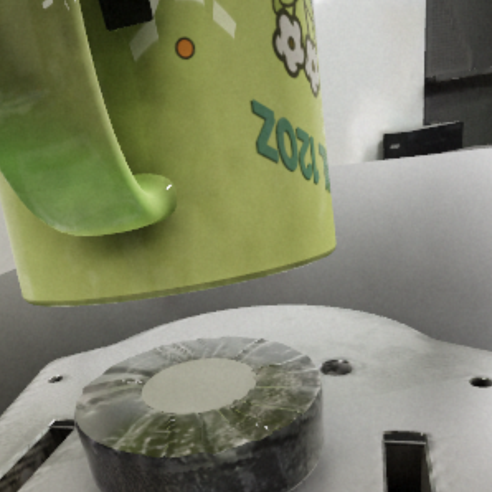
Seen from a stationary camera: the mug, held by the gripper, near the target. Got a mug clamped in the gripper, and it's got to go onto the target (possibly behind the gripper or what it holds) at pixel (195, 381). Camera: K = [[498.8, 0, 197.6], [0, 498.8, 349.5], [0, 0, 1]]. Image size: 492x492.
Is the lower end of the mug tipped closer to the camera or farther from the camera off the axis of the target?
closer

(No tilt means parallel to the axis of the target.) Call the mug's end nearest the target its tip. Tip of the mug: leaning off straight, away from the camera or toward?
Toward

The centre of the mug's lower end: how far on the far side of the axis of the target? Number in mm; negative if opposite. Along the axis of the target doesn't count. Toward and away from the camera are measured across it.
8.4

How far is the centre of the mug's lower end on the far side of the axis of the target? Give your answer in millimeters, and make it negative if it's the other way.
8.4

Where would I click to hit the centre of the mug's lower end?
(180, 270)

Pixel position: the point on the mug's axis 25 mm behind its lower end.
(164, 179)

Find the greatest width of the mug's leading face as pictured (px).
315

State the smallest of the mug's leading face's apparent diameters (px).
37

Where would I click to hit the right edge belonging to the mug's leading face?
(328, 246)

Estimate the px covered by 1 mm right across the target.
3.4

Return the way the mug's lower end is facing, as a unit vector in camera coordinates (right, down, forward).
[0.16, 0.95, 0.27]

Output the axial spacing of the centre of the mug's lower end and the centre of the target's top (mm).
31.0

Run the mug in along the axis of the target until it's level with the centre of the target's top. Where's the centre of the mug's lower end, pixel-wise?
(196, 368)
